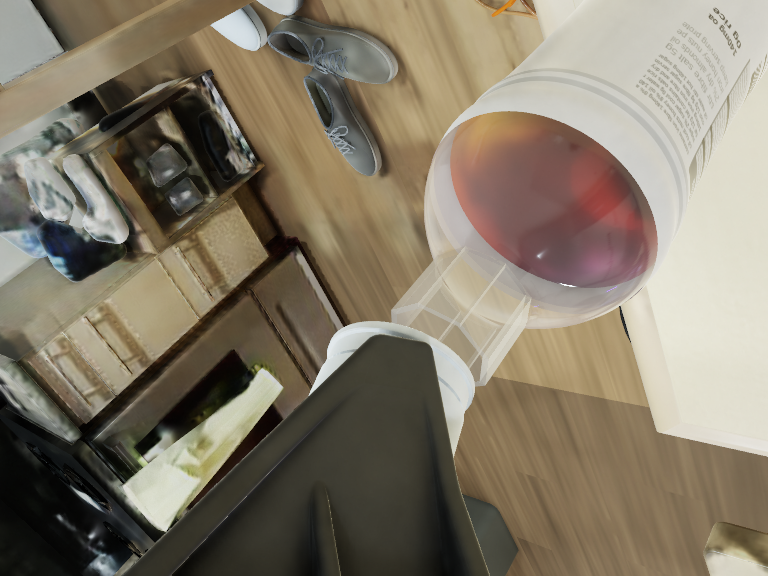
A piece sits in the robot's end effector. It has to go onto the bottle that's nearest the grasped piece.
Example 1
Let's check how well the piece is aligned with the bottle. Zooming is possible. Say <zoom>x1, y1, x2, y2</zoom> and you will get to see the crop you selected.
<zoom>240, 210, 520, 490</zoom>
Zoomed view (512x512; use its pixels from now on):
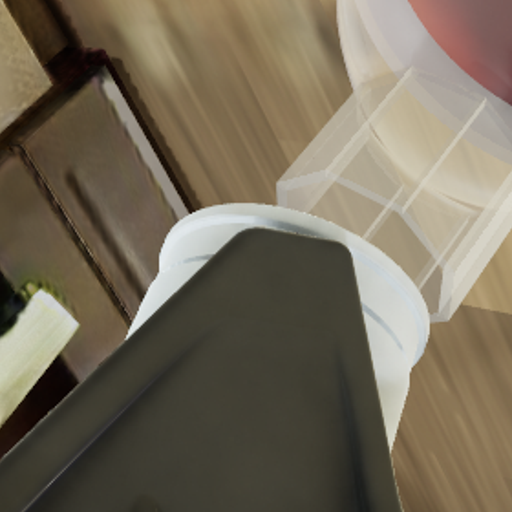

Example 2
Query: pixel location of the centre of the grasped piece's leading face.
(294, 292)

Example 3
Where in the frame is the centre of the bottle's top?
(360, 251)

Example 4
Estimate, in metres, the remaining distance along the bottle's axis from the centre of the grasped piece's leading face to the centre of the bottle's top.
0.0103 m

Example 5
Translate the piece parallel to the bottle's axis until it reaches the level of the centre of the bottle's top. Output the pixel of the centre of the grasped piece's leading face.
(342, 232)

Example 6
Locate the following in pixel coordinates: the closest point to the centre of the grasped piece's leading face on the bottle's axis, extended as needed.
(313, 311)

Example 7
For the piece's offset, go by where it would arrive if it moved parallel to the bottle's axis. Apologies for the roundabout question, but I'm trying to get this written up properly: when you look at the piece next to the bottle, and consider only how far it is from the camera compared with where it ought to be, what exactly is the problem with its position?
It's too close to the camera

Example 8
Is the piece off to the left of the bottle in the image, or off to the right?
It's off to the left.

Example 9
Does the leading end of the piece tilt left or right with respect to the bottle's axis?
left

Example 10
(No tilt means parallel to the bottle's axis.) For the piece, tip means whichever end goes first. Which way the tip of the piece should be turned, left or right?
It should be turned to the right.
